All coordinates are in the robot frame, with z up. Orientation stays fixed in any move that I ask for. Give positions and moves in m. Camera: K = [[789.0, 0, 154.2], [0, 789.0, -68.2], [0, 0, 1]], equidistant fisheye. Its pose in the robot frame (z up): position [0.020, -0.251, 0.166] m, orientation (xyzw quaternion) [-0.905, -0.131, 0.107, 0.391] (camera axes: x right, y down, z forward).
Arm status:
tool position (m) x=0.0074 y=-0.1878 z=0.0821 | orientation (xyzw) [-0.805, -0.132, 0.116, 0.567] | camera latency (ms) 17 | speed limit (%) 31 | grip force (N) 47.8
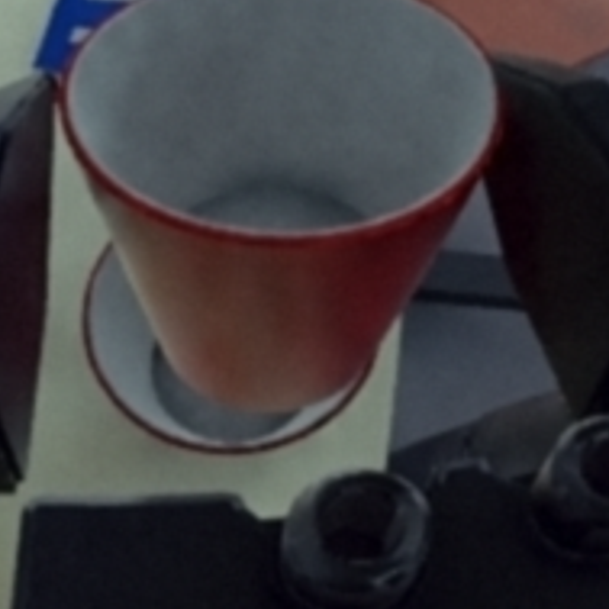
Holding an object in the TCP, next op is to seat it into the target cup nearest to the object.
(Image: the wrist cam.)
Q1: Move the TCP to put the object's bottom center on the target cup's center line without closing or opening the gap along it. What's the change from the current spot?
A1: x=-0.0075 y=0.0047 z=0.0000
